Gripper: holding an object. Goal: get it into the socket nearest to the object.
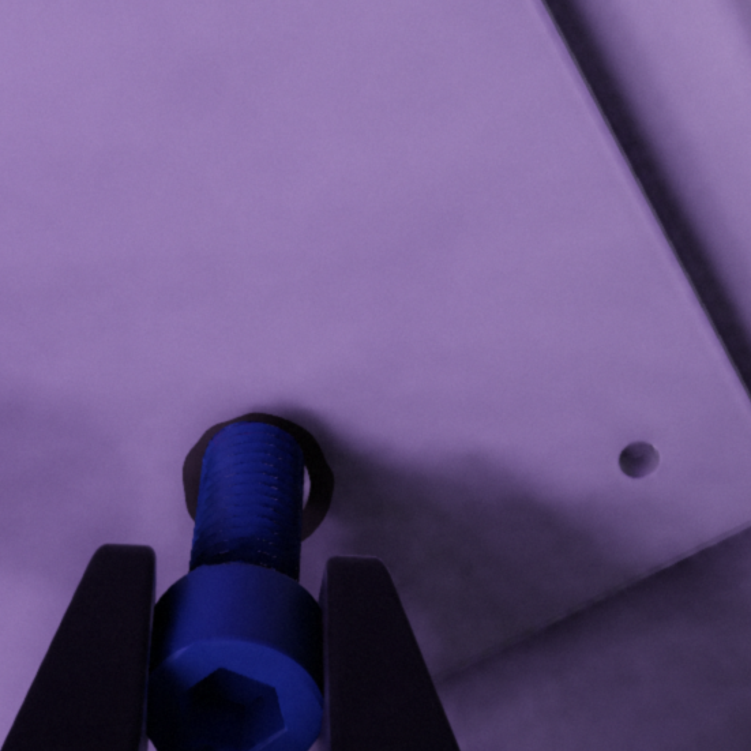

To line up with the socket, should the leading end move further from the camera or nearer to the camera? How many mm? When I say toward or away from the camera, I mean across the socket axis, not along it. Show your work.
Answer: Leading end at (254, 457), socket at (257, 485)
Gap along the axis ≈ 4.4 mm
Pushed straight in, it lands at (256, 435)
Its miss has a component of 49.5 px nearer to the camera
Scale that way ≈ 10.97 px/mm
Offset = 49.5 / 10.97 = 4.5 mm
=> 4.5 mm further

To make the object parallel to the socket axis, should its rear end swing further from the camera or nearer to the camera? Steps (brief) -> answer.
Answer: Leading end at (254, 457)
20 mm back along its center line: (239, 622)
If it were straight, that would be at (242, 577)
The difference has a component of 48.5 px further from the camera
At about 12.68 px/mm, that's 48.5 / 12.68 = 3.8 mm
Its rear end leans asin(3.8 / 20) = 11° that way, so its leading end points nearer to the camera
=> Nearer
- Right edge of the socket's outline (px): (310, 490)
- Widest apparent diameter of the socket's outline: 105 px
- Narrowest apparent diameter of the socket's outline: 95 px
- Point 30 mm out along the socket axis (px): (239, 676)
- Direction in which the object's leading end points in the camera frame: [0.01, -0.50, 0.87]
